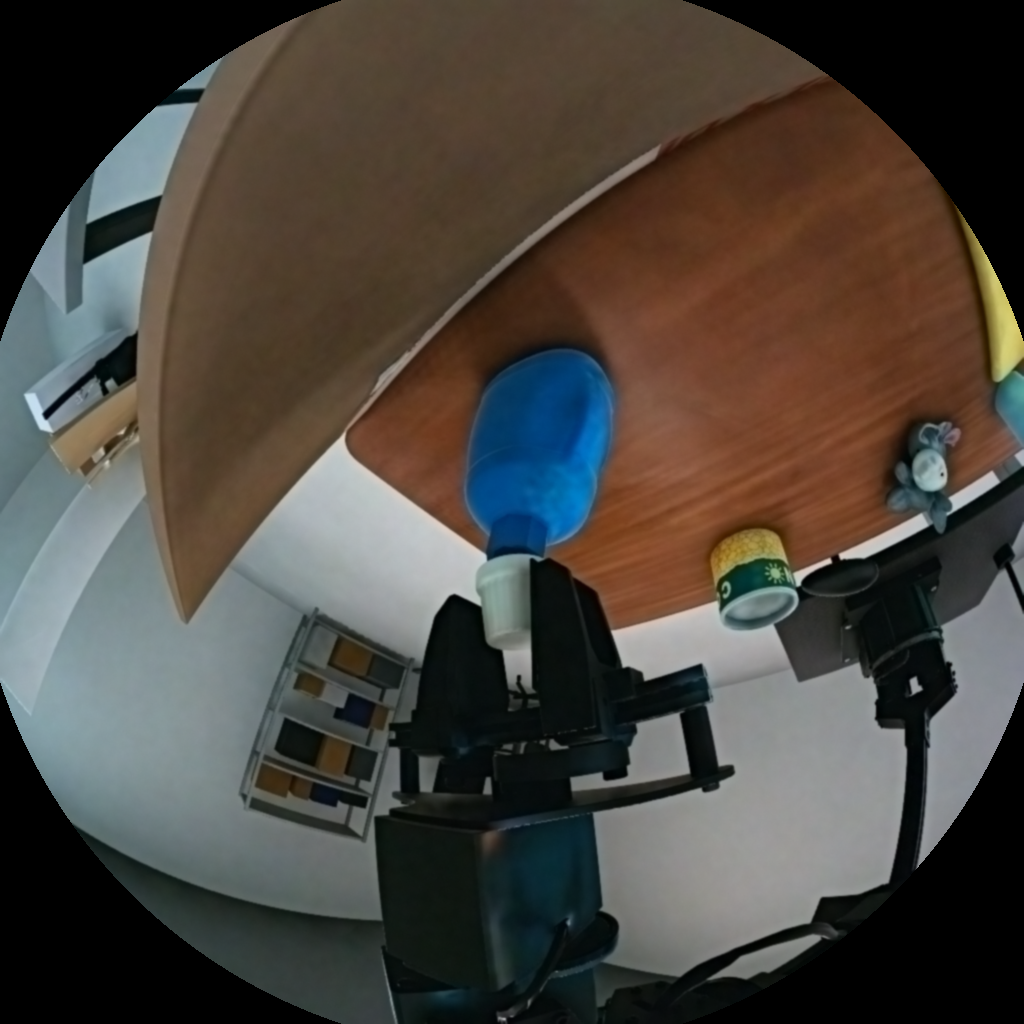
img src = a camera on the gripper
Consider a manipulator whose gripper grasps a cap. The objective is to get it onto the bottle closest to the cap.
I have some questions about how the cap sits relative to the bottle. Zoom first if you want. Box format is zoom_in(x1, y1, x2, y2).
zoom_in(430, 520, 570, 660)
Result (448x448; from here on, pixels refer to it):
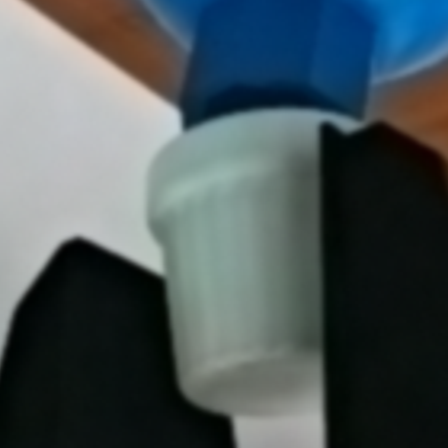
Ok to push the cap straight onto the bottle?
No. Tilt the cap's back end 13.5° left and 2.2° to the near side, pivoting on its leading end. Then guide it straight on.
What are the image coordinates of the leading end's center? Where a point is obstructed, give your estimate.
(270, 170)
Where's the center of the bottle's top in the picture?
(271, 134)
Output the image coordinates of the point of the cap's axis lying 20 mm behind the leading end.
(286, 352)
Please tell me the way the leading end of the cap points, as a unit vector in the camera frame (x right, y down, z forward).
[-0.07, -0.78, 0.62]
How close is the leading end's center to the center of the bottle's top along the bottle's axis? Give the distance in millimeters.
4.3 mm
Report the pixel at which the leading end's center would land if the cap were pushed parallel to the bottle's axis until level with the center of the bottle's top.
(277, 136)
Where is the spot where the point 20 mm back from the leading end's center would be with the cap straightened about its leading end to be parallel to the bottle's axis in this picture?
(237, 346)
